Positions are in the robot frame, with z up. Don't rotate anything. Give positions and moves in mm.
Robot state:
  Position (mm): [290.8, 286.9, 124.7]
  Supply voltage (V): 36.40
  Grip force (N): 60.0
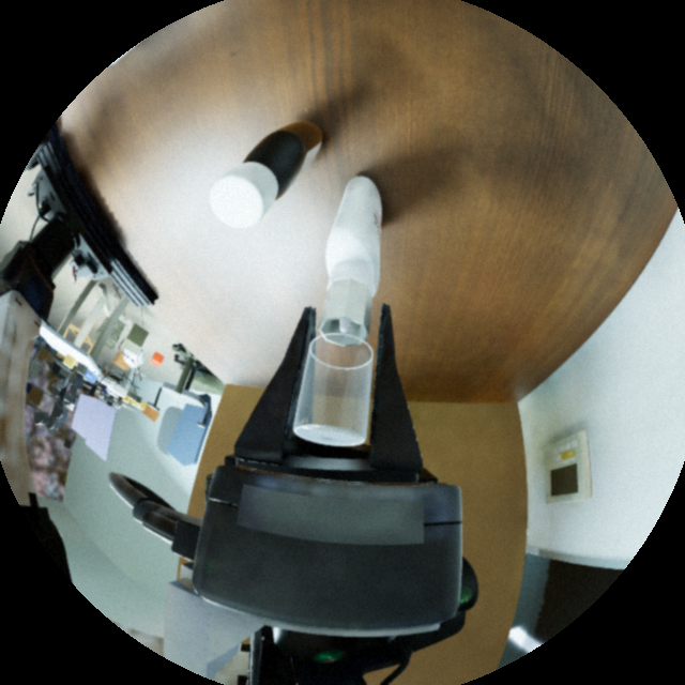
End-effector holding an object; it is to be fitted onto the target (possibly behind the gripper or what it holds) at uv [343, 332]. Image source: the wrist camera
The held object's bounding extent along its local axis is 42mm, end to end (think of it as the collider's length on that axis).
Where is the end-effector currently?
[290.8, 286.9, 124.7]

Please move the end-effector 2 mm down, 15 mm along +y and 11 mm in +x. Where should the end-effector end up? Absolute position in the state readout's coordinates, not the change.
[301.8, 301.9, 122.7]

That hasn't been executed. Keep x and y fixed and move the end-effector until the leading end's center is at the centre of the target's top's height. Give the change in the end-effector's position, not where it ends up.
[0.0, 0.0, -10.0]
